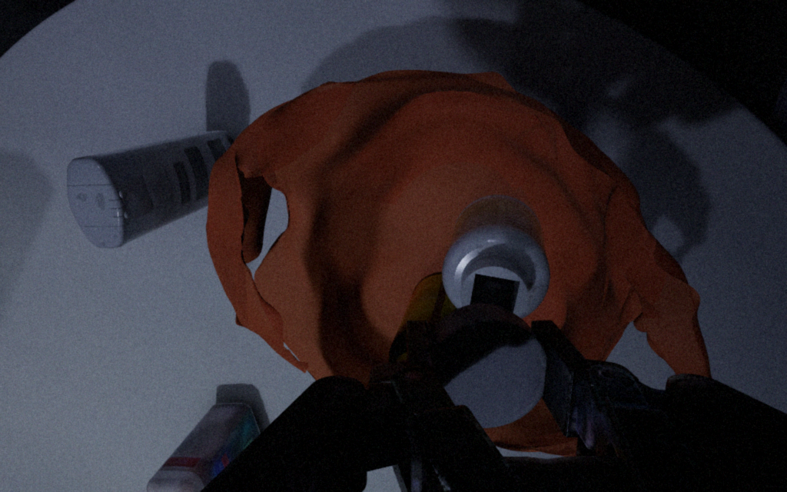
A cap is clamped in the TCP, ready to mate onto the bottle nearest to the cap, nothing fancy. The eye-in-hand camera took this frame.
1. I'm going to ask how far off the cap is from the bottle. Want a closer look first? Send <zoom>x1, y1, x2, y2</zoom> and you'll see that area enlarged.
<zoom>340, 140, 590, 390</zoom>
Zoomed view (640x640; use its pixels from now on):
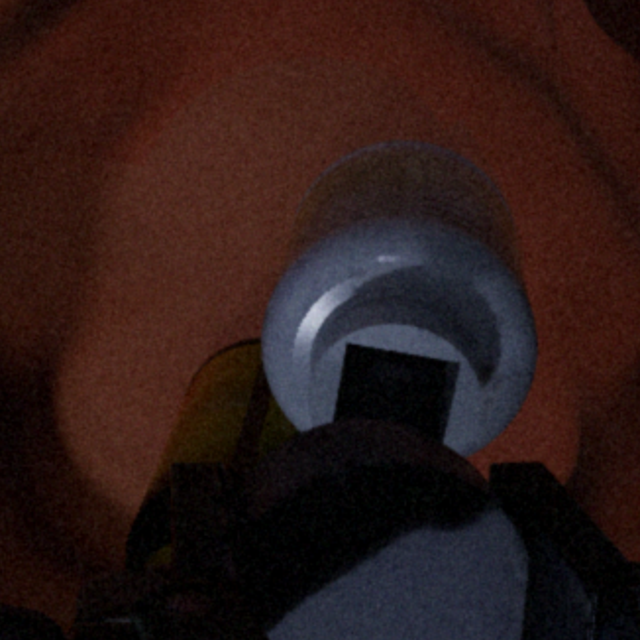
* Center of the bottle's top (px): [393, 402]
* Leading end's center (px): [355, 540]
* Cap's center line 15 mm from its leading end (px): [376, 600]
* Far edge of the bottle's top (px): [387, 477]
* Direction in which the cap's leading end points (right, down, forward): [-0.01, -0.29, 0.96]
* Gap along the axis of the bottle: 63 mm
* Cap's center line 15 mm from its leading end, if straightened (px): [349, 605]
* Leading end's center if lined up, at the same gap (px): [383, 603]
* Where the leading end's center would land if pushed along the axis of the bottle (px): [372, 353]
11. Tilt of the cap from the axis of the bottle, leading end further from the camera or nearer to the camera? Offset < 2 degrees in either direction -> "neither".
Further
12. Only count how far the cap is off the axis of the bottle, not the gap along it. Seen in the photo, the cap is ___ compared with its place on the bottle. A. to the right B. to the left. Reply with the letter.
B
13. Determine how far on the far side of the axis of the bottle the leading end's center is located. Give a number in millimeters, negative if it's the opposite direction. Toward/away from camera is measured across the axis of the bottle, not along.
-10
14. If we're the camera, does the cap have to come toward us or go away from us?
away from us
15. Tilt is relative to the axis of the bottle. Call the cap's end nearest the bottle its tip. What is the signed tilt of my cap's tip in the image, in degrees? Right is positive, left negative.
-13°
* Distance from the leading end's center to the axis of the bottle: 11 mm
